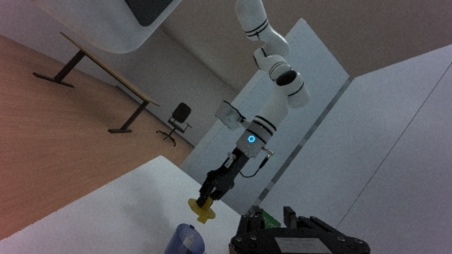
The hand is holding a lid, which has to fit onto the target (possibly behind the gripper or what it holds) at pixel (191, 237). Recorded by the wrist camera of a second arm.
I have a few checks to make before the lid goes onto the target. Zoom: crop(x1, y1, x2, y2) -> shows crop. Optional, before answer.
crop(130, 154, 230, 254)
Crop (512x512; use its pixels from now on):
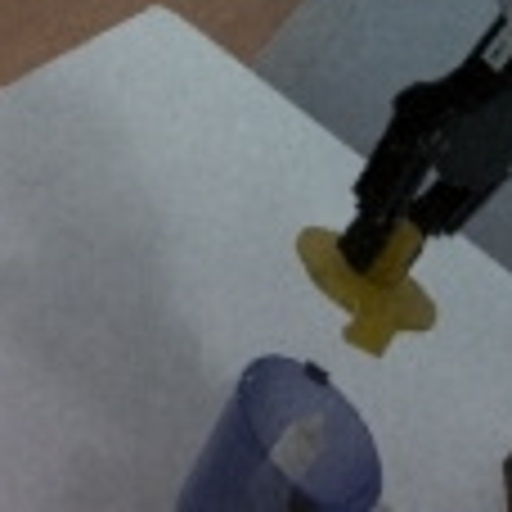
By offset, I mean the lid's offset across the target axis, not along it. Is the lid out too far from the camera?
Yes
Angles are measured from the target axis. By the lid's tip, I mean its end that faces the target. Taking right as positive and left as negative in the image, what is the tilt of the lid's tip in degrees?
9°
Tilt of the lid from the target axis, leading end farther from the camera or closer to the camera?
closer
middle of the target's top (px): (312, 428)
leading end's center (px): (354, 299)
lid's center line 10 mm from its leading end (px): (366, 277)
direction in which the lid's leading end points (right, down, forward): [-0.50, 0.85, -0.18]
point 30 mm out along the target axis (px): (363, 362)
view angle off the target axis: 61°
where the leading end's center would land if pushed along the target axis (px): (311, 355)
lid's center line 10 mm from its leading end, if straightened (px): (368, 280)
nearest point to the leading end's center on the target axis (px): (360, 365)
